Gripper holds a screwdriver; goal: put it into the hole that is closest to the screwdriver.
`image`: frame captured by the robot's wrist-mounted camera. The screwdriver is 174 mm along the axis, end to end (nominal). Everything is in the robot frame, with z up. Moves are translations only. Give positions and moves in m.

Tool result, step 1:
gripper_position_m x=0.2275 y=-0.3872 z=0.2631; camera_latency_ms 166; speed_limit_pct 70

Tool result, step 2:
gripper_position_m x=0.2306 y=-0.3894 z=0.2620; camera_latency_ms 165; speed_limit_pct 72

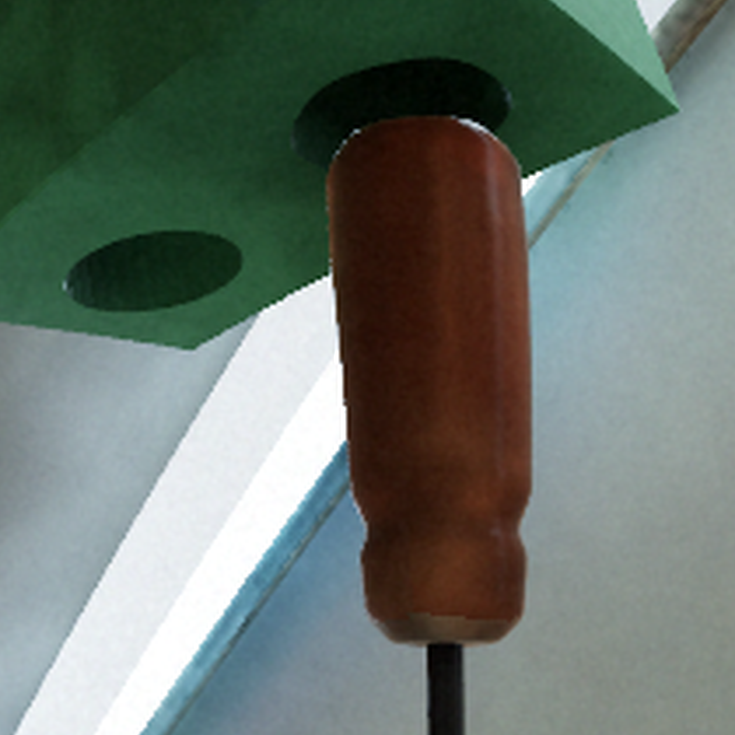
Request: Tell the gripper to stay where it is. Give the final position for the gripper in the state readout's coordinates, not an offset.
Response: x=0.2306 y=-0.3894 z=0.2620
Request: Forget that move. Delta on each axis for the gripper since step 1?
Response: x=0.0031 y=-0.0022 z=-0.0011
